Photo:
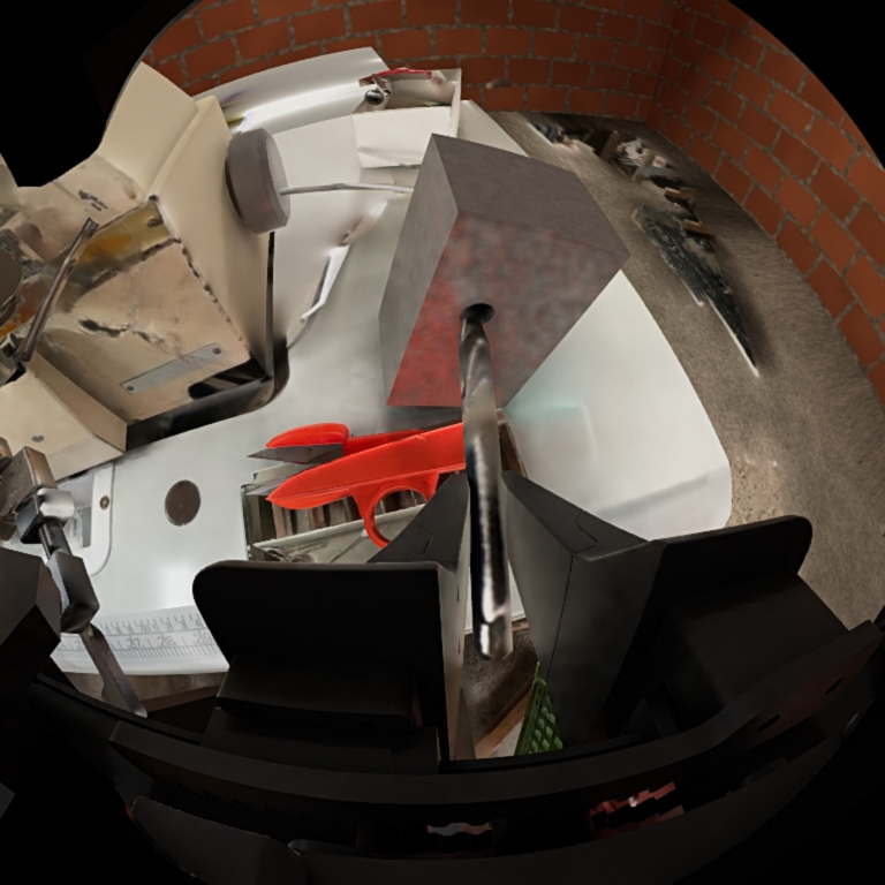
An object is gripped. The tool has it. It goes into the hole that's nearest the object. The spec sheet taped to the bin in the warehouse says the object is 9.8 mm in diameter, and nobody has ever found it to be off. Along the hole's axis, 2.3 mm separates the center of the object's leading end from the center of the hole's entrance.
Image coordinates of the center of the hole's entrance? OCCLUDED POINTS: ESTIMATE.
[478, 314]
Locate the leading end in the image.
[471, 321]
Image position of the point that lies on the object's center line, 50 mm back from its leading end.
[483, 468]
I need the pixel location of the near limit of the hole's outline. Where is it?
[475, 303]
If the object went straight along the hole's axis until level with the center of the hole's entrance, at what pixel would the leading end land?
[470, 316]
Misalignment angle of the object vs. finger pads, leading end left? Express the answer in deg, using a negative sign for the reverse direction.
-1
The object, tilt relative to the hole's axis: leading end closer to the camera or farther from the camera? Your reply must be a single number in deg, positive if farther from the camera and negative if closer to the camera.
-1
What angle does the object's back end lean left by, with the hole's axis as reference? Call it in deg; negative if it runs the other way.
7
